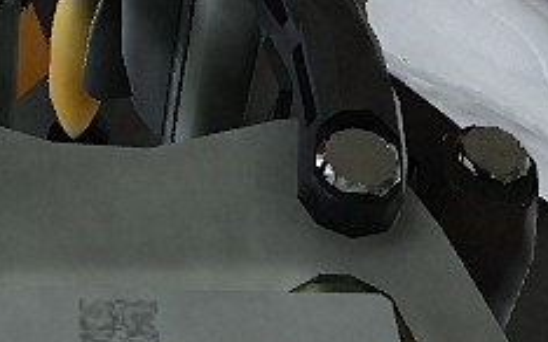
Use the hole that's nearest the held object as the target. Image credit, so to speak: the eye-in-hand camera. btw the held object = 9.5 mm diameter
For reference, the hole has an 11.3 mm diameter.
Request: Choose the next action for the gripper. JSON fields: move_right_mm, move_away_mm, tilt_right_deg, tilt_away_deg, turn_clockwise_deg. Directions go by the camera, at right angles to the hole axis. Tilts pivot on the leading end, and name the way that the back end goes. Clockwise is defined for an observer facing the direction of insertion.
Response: {"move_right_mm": 1.0, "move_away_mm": 1.4, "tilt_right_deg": -12, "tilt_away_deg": -7, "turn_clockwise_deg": 0}
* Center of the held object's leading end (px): (73, 138)
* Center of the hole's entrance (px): (78, 134)
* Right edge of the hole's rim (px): (110, 127)
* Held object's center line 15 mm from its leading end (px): (77, 72)
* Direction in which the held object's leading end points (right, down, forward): [-0.06, 0.83, 0.55]
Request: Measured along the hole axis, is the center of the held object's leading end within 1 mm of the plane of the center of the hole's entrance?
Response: Yes
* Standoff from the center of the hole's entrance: 0.08 cm
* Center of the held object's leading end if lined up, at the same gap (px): (78, 131)
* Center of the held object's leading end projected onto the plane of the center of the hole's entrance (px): (74, 141)
